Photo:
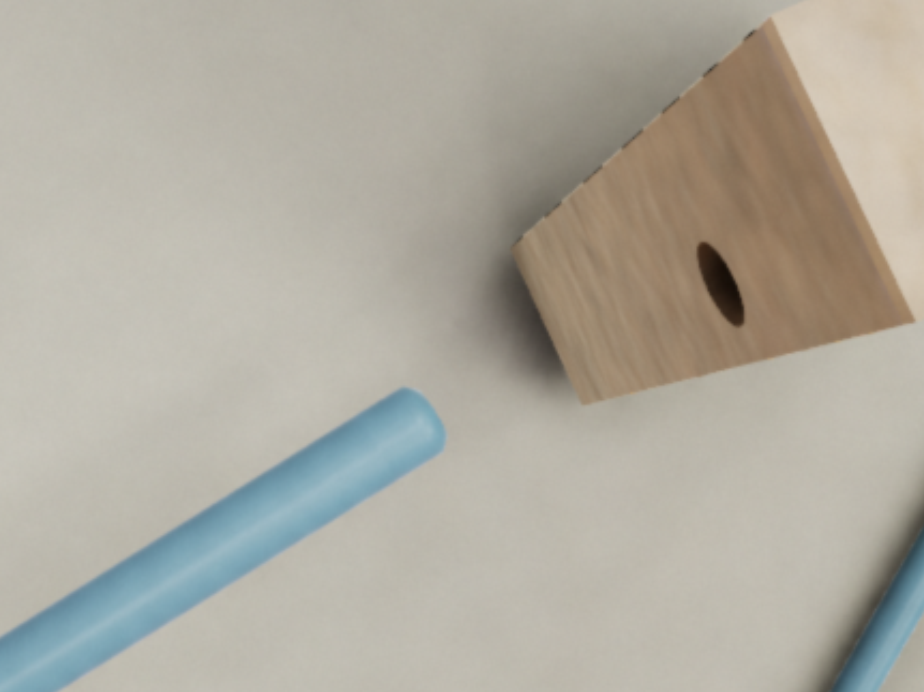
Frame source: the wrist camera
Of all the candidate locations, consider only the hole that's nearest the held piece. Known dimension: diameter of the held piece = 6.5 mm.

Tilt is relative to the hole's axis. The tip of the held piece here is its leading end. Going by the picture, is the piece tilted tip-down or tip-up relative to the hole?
tip-up
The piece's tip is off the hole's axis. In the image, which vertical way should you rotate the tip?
Down
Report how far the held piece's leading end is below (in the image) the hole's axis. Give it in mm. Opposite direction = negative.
0.0
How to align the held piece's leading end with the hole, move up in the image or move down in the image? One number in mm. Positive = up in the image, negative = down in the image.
0.0
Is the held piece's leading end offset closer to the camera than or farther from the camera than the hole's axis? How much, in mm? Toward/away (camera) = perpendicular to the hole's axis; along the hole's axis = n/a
6.8 mm closer
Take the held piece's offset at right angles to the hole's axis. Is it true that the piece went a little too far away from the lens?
No
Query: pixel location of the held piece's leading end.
(432, 413)
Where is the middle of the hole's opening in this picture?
(720, 284)
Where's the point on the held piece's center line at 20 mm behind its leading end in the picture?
(230, 538)
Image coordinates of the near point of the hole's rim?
(734, 278)
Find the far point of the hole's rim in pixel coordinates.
(707, 290)
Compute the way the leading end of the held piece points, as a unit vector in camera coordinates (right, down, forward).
[0.85, -0.52, 0.09]
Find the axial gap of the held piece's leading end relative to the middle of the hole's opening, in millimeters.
29.3
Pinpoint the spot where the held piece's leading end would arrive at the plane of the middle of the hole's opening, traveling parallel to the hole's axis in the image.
(742, 274)
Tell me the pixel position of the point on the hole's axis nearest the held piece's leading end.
(423, 417)
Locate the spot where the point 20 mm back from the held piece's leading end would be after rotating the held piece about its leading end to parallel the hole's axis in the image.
(215, 510)
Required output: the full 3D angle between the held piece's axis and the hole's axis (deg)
8
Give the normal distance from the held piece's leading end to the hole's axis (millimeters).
6.8
